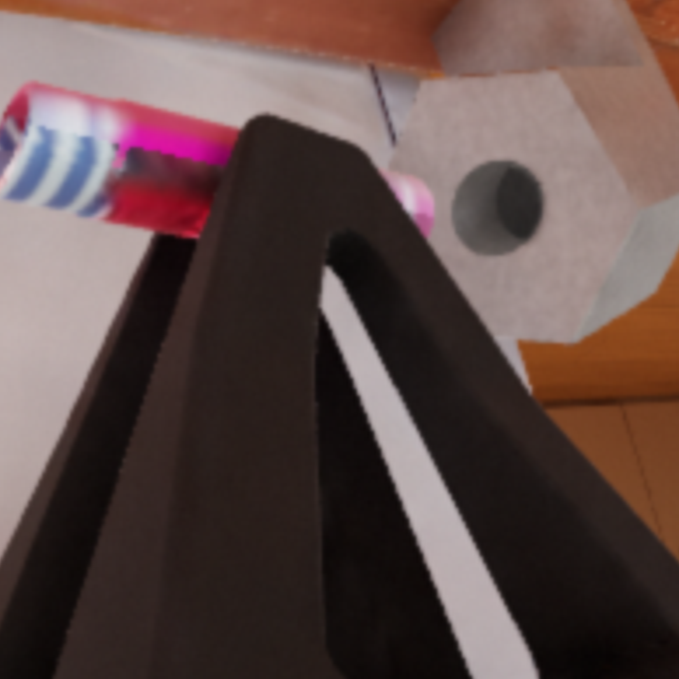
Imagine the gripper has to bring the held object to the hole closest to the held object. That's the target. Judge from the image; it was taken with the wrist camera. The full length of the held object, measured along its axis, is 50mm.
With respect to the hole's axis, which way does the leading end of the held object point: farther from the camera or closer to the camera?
Closer
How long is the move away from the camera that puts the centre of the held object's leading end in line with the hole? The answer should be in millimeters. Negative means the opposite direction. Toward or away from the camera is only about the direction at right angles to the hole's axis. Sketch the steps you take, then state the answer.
Leading end at (400, 223), hole at (496, 208)
Gap along the axis ≈ 29.8 mm
Pushed straight in, it lands at (512, 194)
Its miss has a component of 19.4 px closer to the camera
Scale that way ≈ 5.95 px/mm
Offset = 19.4 / 5.95 = 3.3 mm
=> +3.3
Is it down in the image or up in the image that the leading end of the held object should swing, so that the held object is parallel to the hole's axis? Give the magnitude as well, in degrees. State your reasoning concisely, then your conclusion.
Leading end at (400, 223)
50 mm back along its center line: (5, 137)
If it were straight, that would be at (68, 310)
The difference has a component of 194.1 px up in the image
At about 11.16 px/mm, that's 194.1 / 11.16 = 17.4 mm
Its rear end leans asin(17.4 / 50) = 20° that way, so its leading end points down in the image
=> 20 degrees up
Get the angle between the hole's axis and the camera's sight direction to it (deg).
29
